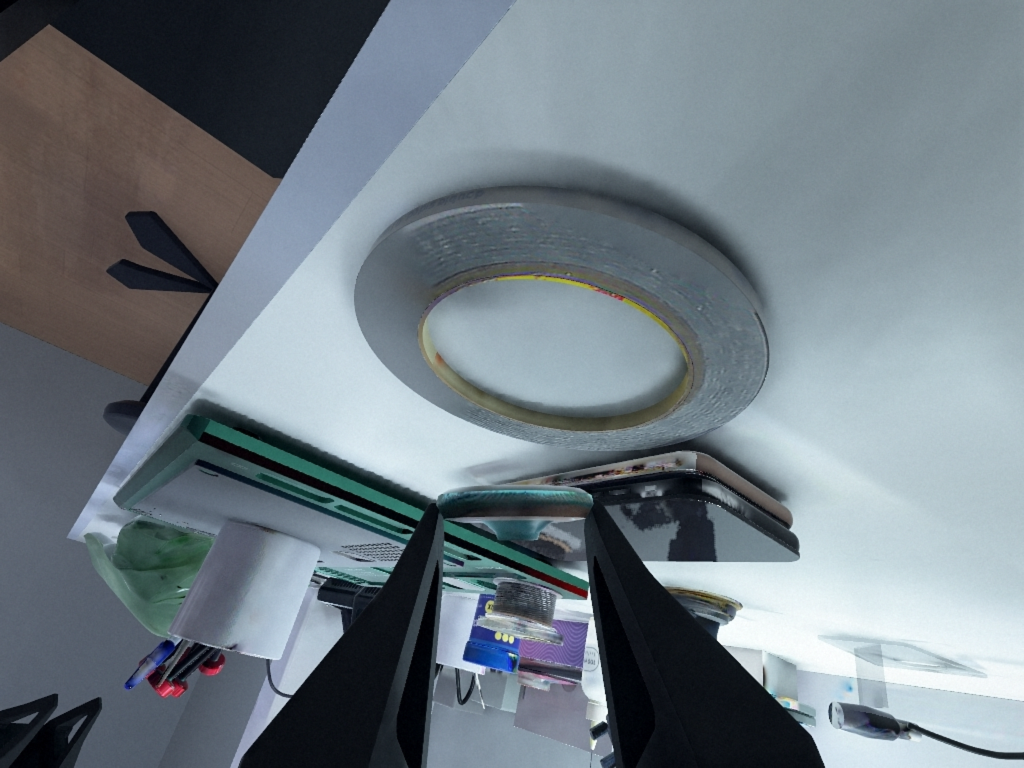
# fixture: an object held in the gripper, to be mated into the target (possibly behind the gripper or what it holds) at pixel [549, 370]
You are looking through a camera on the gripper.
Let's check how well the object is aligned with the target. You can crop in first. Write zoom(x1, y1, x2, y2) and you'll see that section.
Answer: zoom(320, 230, 790, 700)
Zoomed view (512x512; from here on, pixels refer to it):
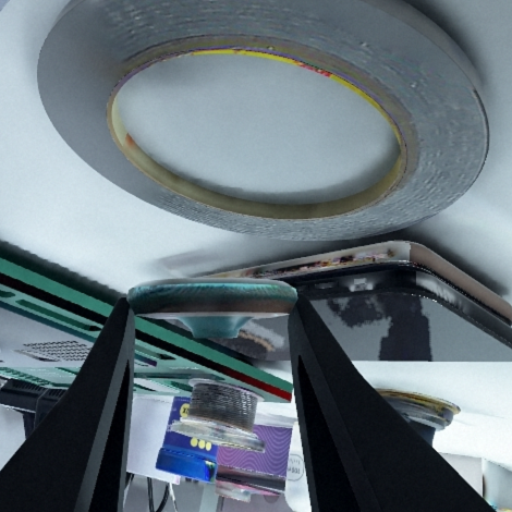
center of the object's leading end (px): (212, 282)
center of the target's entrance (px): (250, 152)
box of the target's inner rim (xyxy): [111, 53, 400, 219]
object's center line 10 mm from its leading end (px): (212, 322)
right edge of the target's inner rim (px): (393, 183)
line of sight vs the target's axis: 58.3°
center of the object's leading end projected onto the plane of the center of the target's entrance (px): (237, 167)
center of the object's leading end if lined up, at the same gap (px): (224, 272)
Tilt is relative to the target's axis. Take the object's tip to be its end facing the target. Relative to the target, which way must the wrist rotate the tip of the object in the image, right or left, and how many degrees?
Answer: Right, 13.1 degrees
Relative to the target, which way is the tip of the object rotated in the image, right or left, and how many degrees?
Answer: Left, 13.1 degrees
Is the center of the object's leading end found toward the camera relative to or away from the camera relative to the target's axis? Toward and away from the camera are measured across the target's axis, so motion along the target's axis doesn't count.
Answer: away
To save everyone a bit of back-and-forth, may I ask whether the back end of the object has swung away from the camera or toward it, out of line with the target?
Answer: Away
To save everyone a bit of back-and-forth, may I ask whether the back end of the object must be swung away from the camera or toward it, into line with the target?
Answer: Toward
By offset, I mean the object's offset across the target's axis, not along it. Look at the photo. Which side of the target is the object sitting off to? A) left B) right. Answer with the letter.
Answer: A
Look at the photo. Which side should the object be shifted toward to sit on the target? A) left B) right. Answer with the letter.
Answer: B
